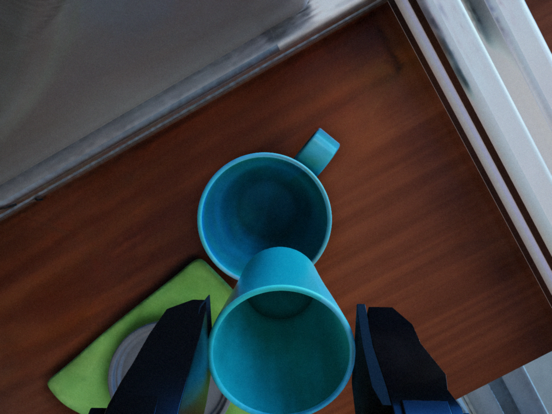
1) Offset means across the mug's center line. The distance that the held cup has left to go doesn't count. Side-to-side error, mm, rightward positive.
6.6 mm

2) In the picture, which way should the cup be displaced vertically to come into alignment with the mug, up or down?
Up

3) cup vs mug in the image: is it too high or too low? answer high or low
low

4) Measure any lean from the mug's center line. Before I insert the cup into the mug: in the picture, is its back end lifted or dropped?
Dropped
